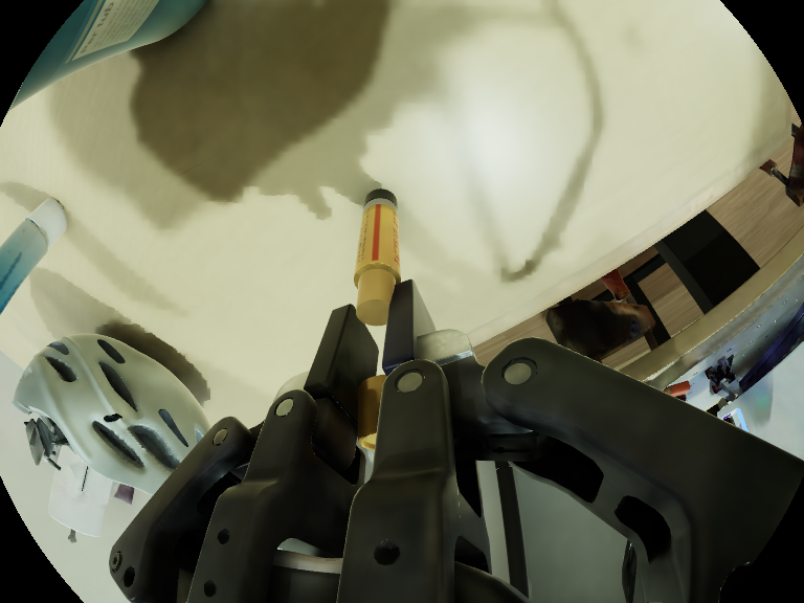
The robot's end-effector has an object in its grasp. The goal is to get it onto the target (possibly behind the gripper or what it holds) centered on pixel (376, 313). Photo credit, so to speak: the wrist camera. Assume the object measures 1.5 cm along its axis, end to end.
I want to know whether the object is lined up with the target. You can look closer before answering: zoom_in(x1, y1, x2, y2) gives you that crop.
zoom_in(300, 290, 440, 430)
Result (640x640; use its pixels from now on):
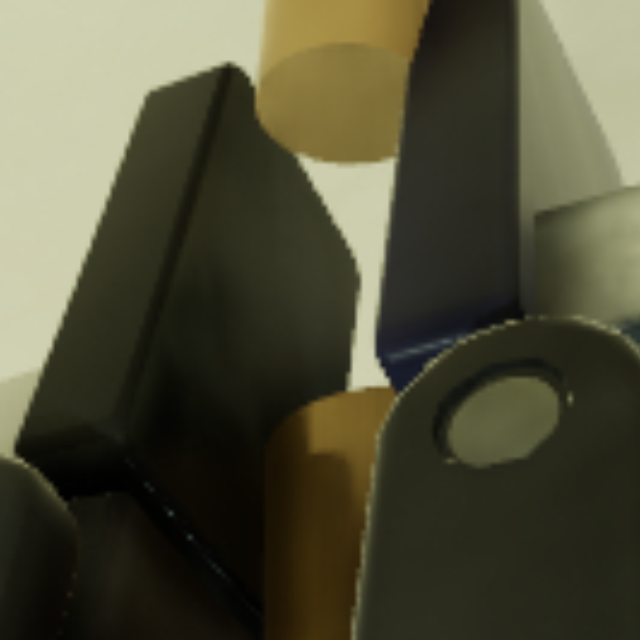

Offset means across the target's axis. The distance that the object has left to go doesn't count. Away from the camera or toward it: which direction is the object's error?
Away from the camera.

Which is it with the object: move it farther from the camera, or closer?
Move it closer to the camera, 8 mm.

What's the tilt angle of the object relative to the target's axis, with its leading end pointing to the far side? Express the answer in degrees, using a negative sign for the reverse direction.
+4

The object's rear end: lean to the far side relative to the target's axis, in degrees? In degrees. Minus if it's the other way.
-4

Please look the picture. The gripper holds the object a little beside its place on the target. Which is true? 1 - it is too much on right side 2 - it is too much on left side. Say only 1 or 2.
1
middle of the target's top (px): [348, 107]
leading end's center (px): [397, 451]
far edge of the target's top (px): [349, 165]
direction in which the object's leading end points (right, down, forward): [-0.07, -0.68, 0.73]

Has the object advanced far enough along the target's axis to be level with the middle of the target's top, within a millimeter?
no
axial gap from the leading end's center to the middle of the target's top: 20 mm
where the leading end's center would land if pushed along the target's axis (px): [395, 185]
